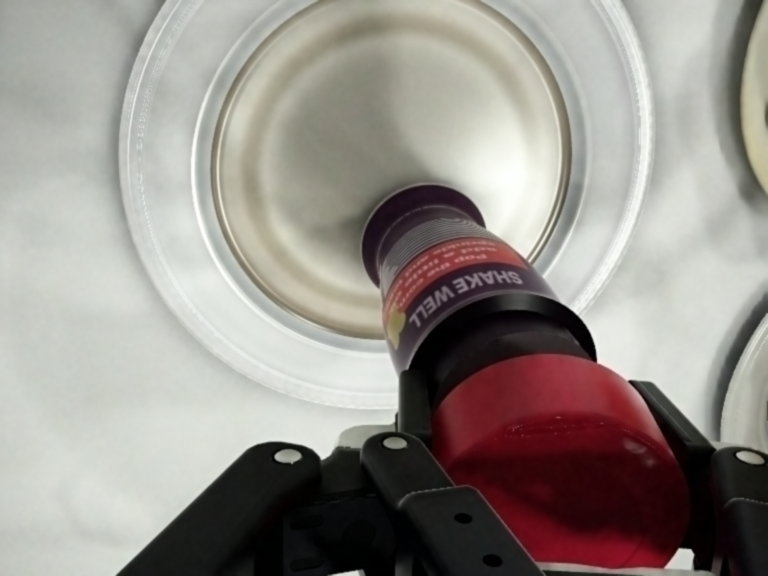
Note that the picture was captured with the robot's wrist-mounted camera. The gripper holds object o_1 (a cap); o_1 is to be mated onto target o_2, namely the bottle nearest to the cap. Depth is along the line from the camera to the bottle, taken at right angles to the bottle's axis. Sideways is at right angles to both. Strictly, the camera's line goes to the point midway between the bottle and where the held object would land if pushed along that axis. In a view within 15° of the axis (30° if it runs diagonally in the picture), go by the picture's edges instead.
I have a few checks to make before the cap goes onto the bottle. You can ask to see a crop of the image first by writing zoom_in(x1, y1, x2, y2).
zoom_in(380, 216, 740, 576)
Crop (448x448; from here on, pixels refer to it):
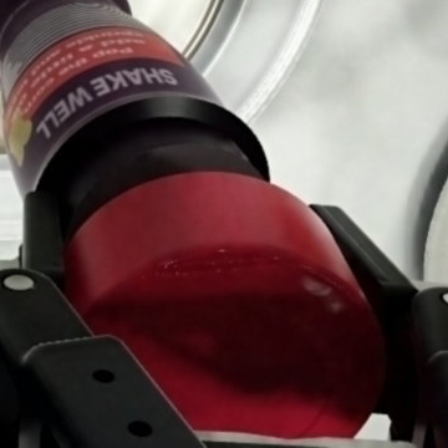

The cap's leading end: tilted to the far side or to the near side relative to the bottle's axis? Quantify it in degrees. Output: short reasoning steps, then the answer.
If it were straight, the cap would be seen about 45° from end-on
It's seen about 40° from end-on
Its rear end leans 45 - 40 = 5° to the near side, so its leading end points to the far side
=> Far side, 5°

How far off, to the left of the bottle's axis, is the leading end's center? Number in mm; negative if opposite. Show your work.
Leading end at (196, 293), bottle at (170, 240)
Gap along the axis ≈ 15.1 mm
Pushed straight on, it lands at (167, 242)
Its miss has a component of 3.5 px left
Scale that way ≈ 5.25 px/mm
Offset = 3.5 / 5.25 = 0.7 mm
=> 0.7

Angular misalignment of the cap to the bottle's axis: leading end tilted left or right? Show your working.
Leading end at (196, 293)
20 mm back along its center line: (219, 377)
If it were straight, that would be at (243, 377)
The difference has a component of 20.4 px left
At about 6.56 px/mm, that's 20.4 / 6.56 = 3.1 mm
Its rear end leans asin(3.1 / 20) = 9° that way, so its leading end points right
=> Right
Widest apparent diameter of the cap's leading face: 288 px
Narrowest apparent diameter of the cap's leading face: 227 px
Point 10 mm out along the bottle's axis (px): (189, 273)
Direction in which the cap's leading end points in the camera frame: [0.03, -0.42, 0.91]
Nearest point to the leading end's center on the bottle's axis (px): (199, 291)
